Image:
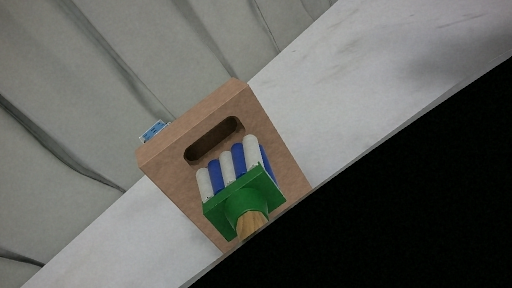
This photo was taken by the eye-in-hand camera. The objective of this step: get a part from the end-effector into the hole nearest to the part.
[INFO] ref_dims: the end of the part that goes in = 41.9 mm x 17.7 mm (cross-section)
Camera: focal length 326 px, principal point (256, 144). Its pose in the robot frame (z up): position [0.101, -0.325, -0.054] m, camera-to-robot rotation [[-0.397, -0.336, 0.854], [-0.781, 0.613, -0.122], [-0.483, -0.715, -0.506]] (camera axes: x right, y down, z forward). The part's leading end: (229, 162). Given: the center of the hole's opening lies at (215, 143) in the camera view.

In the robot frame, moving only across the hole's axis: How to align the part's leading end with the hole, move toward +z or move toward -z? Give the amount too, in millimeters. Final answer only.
2.5 mm +z
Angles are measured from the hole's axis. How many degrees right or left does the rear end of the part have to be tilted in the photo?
12° right.
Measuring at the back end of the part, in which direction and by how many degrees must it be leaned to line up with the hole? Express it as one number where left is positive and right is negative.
-12°
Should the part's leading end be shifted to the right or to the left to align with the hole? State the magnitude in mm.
0.8 mm left
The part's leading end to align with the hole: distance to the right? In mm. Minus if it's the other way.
-0.8
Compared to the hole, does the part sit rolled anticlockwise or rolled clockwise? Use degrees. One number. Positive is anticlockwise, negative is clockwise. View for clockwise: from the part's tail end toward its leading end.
1
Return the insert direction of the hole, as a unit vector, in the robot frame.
[1.00, 0.00, 0.00]
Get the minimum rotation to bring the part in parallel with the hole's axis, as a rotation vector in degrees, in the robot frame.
[0, -8, 9]
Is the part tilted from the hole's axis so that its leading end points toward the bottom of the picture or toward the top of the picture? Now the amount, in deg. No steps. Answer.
2° down
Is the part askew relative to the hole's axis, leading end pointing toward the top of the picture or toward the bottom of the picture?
Down
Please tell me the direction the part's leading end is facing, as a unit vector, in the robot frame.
[0.98, -0.15, -0.14]
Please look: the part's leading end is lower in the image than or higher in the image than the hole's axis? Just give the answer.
Lower
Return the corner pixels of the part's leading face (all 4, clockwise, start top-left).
(192, 173), (251, 130), (266, 151), (209, 192)
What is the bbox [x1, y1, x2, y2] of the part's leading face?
[192, 130, 266, 192]
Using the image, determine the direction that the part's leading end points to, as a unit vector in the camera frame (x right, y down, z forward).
[-0.20, -0.32, 0.93]
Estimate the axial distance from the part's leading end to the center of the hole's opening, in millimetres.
26.4
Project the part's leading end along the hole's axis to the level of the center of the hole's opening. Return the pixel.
(216, 146)
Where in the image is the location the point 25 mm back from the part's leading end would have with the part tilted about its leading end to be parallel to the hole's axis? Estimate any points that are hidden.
(245, 180)
